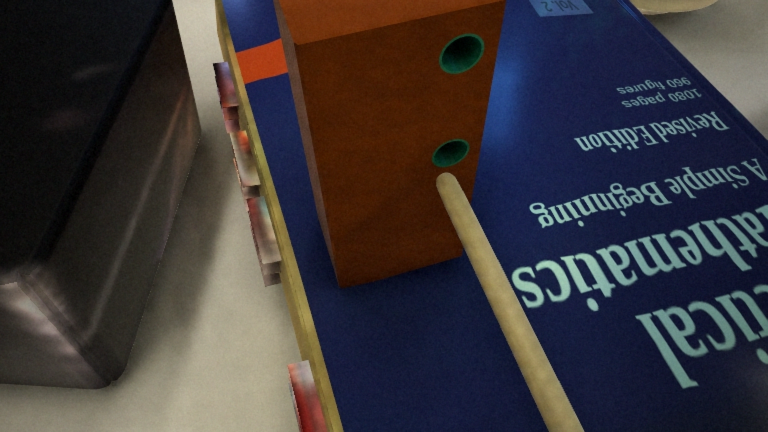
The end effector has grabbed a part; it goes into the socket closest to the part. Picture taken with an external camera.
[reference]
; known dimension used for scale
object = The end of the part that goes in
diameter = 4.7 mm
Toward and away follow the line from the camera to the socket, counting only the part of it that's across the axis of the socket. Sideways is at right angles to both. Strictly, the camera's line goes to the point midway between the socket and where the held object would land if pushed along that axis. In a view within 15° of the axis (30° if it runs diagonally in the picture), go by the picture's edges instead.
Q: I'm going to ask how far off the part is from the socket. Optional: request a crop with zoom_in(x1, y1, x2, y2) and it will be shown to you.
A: zoom_in(330, 110, 520, 300)
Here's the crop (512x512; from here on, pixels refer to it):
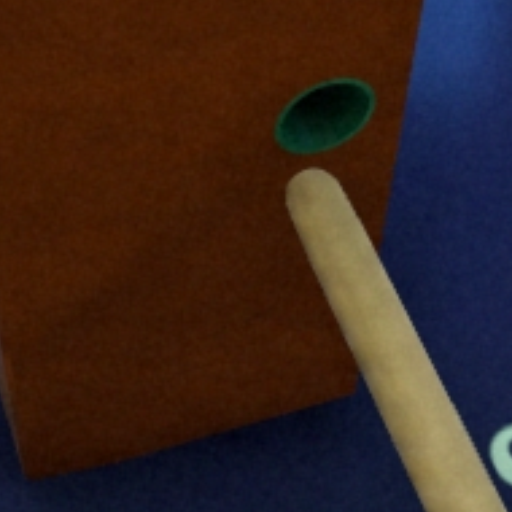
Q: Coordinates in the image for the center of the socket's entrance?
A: (325, 117)
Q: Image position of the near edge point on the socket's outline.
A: (312, 90)
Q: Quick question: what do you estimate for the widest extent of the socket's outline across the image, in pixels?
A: 96 px
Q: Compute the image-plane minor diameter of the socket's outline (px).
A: 56 px
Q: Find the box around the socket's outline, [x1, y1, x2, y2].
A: [280, 82, 369, 149]
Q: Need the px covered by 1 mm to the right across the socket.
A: 13.0
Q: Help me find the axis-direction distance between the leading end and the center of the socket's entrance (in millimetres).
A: 4.2 mm
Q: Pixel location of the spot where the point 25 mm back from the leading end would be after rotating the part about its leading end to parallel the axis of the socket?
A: (438, 454)
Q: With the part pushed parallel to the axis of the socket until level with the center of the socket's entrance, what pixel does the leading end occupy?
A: (287, 142)
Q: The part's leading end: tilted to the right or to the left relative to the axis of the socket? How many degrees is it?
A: 0°
